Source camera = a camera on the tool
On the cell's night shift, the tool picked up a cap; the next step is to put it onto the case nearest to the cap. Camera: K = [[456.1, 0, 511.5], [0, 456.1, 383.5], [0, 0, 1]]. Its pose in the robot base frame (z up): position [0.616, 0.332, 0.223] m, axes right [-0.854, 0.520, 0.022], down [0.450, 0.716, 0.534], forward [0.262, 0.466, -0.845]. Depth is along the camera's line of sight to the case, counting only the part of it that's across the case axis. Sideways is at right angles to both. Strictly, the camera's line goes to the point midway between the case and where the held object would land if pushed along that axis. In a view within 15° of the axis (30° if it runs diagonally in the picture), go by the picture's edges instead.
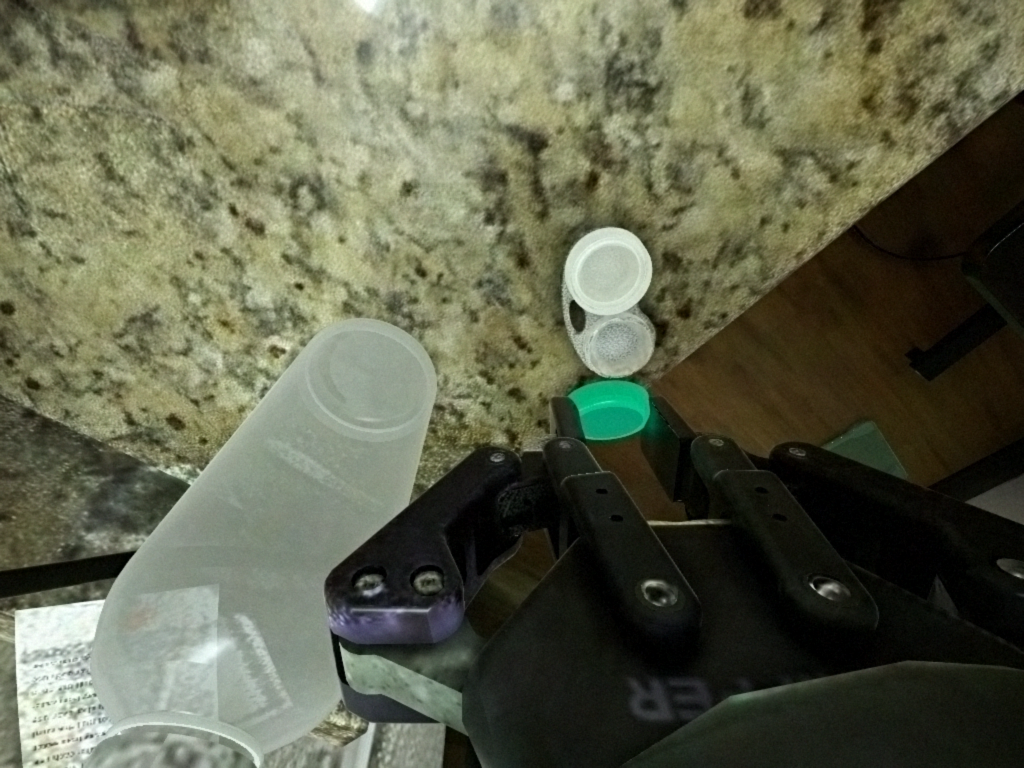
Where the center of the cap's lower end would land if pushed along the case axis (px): (593, 369)
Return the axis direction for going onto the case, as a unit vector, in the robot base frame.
[0.00, 0.00, -1.00]
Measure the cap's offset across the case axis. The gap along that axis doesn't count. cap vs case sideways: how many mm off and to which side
12.6 mm, left
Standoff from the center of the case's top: 24.3 mm
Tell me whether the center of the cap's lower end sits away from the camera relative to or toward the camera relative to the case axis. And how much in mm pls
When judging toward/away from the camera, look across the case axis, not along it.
Away, 4.2 mm
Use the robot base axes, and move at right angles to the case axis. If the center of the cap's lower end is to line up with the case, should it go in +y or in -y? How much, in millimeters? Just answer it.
-y, 2.8 mm
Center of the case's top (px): (619, 349)
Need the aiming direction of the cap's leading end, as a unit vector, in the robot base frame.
[-0.23, -0.37, -0.90]
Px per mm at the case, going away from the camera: 2.1
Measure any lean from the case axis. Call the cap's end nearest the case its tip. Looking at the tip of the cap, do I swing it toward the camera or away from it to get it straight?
Away
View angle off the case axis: 31.3°
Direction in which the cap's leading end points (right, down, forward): [-0.02, -0.85, 0.53]
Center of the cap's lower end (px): (605, 402)
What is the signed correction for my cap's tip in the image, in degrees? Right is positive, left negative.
-10.6°
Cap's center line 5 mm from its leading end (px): (607, 414)
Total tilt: 25.7°
